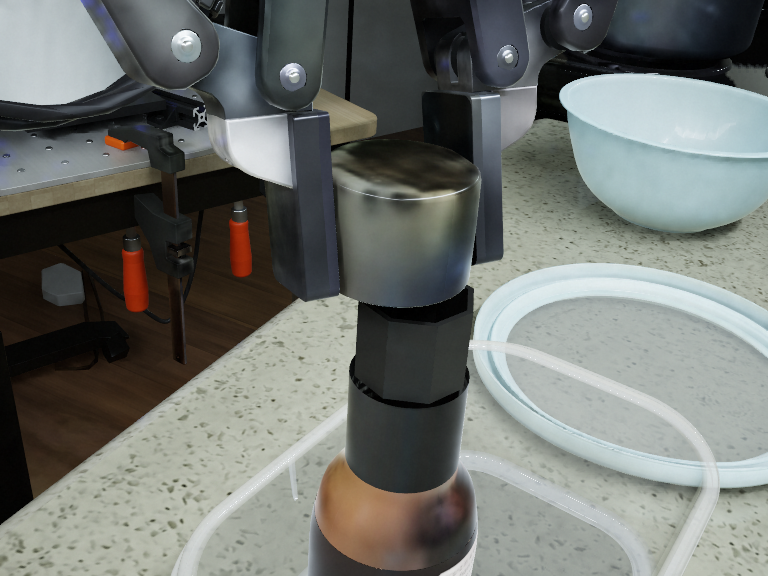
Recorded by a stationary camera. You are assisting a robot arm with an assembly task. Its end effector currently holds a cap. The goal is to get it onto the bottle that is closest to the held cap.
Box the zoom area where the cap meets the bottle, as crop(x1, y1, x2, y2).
crop(240, 160, 560, 480)
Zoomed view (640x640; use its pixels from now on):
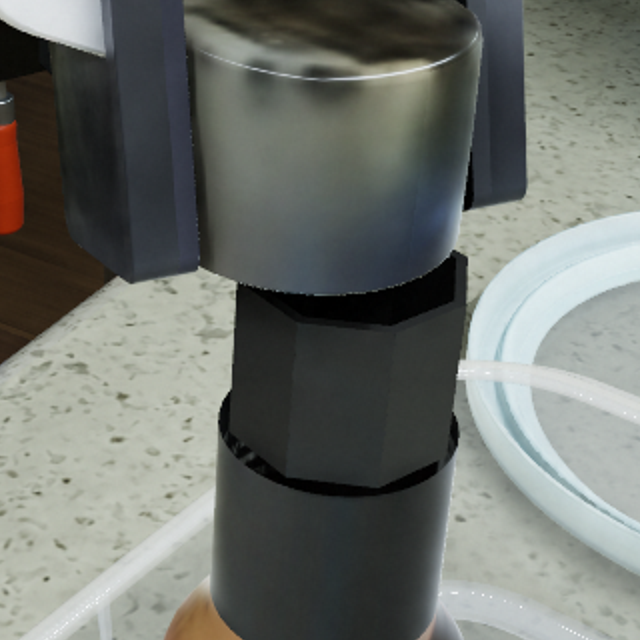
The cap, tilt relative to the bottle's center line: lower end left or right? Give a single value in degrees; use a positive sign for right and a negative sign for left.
0
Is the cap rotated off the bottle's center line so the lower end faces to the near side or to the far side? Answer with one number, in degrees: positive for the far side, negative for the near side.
0
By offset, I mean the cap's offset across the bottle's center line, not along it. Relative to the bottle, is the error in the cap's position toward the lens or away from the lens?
Toward the lens
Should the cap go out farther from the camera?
Yes
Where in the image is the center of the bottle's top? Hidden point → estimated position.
(354, 268)
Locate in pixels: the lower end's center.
(305, 220)
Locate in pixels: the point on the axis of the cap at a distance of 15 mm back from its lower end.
(315, 96)
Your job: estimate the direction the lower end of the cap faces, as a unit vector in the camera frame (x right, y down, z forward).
[-0.06, 0.86, 0.51]
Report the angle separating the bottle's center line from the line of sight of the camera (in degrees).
60°
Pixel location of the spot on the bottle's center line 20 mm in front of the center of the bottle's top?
(369, 113)
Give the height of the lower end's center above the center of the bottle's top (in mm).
9.4 mm
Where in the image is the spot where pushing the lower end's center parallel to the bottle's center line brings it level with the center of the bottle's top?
(300, 292)
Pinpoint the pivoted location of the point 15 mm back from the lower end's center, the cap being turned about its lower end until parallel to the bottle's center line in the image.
(315, 96)
